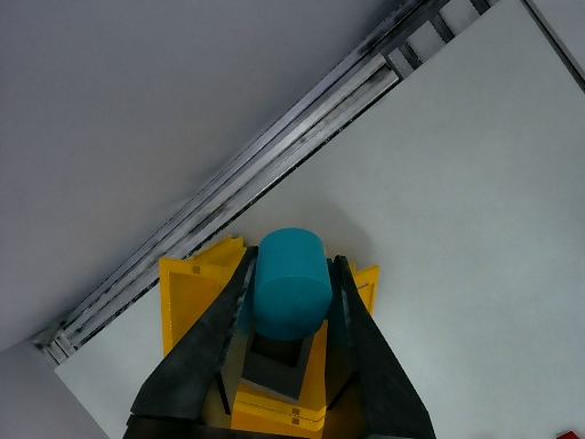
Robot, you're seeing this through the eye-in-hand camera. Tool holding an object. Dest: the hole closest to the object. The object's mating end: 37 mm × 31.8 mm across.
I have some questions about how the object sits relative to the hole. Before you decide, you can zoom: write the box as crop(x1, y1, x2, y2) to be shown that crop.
crop(140, 199, 380, 439)
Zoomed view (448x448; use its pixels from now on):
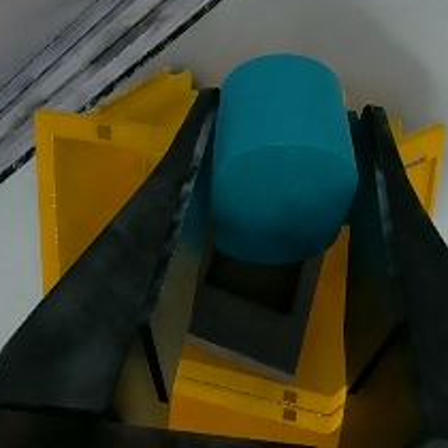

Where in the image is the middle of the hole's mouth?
(257, 256)

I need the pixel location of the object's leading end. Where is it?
(269, 218)

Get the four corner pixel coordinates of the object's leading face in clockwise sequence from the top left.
(248, 177), (288, 178), (293, 264), (246, 264)

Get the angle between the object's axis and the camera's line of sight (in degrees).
29°

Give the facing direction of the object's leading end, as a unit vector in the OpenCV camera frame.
[-0.10, 0.76, 0.64]

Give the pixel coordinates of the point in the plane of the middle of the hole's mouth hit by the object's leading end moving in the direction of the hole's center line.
(260, 280)

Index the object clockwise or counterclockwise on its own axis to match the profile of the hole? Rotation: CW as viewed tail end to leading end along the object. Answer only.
clockwise

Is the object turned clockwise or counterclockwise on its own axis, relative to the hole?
counterclockwise

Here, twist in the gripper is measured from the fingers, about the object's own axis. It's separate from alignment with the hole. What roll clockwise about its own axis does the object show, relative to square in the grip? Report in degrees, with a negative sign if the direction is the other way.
-6

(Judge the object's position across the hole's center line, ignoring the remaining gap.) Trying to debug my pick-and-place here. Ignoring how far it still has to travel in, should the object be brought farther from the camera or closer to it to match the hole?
Farther

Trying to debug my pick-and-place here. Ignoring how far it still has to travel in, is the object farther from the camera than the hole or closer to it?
Closer

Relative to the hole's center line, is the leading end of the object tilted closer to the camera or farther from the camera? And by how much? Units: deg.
closer, 4°

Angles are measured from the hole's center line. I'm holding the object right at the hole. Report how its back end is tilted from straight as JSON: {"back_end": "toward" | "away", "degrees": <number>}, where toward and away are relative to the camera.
{"back_end": "away", "degrees": 4}

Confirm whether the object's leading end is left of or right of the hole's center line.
right

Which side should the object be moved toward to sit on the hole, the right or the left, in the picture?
left

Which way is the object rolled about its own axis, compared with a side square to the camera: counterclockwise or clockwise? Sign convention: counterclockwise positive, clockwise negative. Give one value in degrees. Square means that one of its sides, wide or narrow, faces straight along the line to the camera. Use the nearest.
10

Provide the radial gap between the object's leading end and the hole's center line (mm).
11 mm
